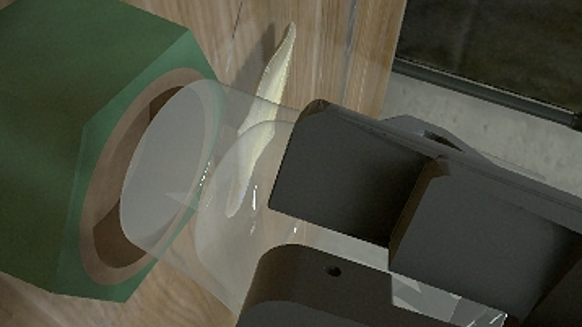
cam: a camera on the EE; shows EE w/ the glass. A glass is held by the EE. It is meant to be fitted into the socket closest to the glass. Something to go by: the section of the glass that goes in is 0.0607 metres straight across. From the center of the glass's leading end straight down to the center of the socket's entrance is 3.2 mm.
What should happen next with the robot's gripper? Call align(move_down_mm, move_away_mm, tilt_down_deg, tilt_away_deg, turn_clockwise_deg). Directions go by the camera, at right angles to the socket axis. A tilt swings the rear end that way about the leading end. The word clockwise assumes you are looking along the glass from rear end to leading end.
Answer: align(7.5, 0.1, -3, 0, 0)
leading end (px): [174, 161]
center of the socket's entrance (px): [156, 178]
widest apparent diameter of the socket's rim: 196 px
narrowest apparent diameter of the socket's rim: 84 px
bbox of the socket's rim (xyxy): [93, 86, 205, 267]
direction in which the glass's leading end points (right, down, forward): [-0.90, -0.43, 0.05]
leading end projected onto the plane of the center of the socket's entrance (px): [165, 157]
